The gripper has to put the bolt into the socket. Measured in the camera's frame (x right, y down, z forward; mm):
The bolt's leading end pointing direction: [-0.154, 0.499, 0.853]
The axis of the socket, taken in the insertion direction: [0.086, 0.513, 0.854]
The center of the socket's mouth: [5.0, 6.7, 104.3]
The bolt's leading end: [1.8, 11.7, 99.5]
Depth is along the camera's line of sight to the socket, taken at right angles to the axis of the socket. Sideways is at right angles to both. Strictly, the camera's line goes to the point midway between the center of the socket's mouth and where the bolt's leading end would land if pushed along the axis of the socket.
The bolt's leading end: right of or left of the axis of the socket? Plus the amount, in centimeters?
left, 0.36 cm
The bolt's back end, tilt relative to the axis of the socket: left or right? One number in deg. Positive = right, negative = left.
14
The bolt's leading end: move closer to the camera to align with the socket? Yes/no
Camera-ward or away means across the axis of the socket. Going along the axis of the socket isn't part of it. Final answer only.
no
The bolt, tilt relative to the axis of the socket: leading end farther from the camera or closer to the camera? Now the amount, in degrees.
farther, 2°
